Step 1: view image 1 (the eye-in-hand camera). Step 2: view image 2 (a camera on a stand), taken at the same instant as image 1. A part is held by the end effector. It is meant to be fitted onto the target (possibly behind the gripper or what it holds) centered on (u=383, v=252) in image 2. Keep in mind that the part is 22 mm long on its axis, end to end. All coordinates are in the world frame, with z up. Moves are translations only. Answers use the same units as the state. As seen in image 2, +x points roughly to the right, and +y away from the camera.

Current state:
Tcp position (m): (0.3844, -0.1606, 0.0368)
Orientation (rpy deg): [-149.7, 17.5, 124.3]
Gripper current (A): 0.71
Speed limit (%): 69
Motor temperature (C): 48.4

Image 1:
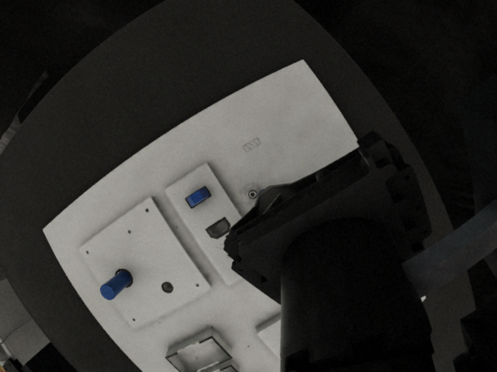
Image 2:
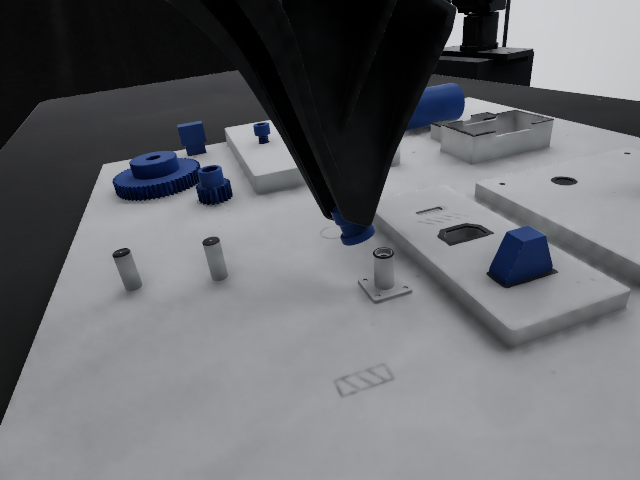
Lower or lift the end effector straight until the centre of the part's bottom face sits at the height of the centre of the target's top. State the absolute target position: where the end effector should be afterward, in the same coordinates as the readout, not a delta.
(0.3844, -0.1606, 0.0314)
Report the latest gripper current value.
0.71 A
